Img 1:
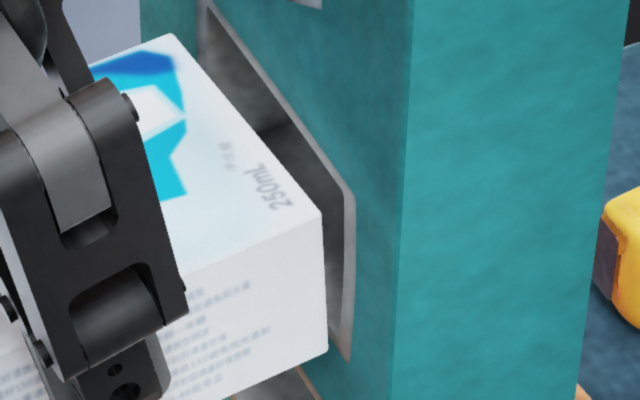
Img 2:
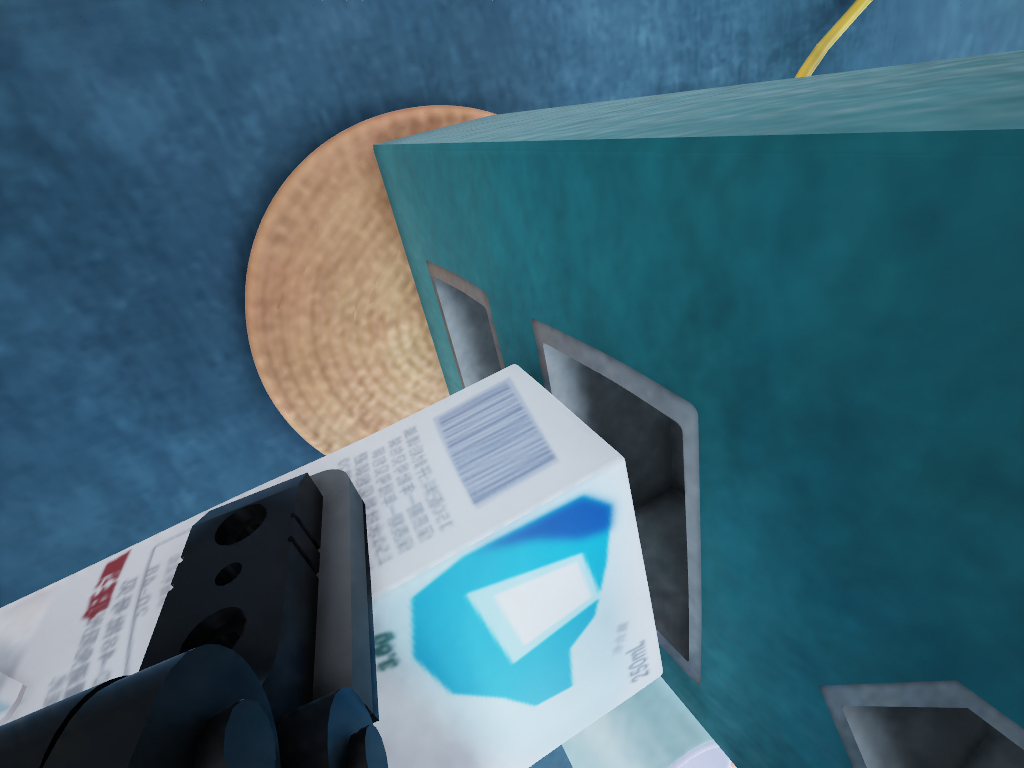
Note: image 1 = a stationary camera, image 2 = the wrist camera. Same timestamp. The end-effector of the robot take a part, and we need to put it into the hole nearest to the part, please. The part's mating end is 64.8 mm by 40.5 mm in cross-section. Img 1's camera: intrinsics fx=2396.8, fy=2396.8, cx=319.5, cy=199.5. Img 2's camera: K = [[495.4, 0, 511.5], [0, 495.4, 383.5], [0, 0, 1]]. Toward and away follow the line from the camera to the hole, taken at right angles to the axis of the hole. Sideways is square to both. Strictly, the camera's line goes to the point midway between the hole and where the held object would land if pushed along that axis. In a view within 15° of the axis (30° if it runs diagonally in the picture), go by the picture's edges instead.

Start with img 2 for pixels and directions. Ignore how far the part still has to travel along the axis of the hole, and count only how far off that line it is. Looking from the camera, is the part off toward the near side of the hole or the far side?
Far side
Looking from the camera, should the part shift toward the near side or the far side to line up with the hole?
Near side
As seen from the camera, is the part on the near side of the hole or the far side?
far
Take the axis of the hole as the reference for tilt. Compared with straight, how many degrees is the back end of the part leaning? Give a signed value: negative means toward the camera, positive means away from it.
+5°
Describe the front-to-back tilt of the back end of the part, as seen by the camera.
Leaning away from the camera
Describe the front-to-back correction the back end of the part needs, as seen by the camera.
Leaning toward the camera
